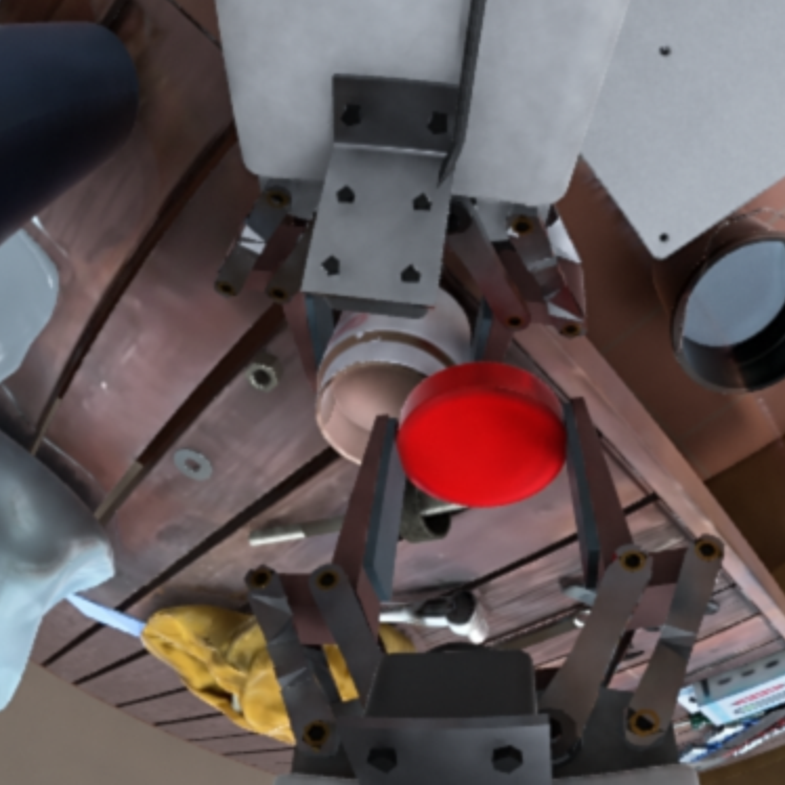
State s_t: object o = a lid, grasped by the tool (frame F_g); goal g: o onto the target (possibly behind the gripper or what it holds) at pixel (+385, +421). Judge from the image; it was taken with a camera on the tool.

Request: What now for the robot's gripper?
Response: Shift the lid 0.033 m left and 0.004 m away from the camera. Then guide it straight on.
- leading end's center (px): [482, 428]
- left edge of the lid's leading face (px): [400, 419]
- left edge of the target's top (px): [314, 412]
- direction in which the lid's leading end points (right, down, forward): [0.00, -0.61, 0.79]
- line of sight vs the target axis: 41.8°
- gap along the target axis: 0.003 m
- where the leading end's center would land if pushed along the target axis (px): [482, 421]
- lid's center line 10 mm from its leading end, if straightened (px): [482, 448]
